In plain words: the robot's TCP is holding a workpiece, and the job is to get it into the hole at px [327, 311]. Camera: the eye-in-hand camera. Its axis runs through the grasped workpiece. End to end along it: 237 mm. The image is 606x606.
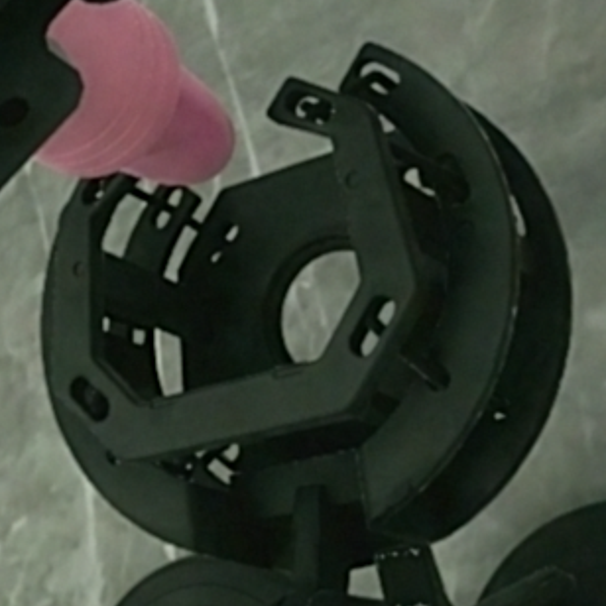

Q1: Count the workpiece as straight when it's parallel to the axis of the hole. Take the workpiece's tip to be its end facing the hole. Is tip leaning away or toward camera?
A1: away

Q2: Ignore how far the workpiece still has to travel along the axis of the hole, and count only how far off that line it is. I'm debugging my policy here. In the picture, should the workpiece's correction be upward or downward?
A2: Downward

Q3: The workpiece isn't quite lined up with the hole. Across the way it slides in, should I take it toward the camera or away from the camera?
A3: toward

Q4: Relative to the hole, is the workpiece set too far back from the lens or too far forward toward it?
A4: Too far back from the lens, 10.8 mm.

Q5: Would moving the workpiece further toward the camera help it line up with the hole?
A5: Yes
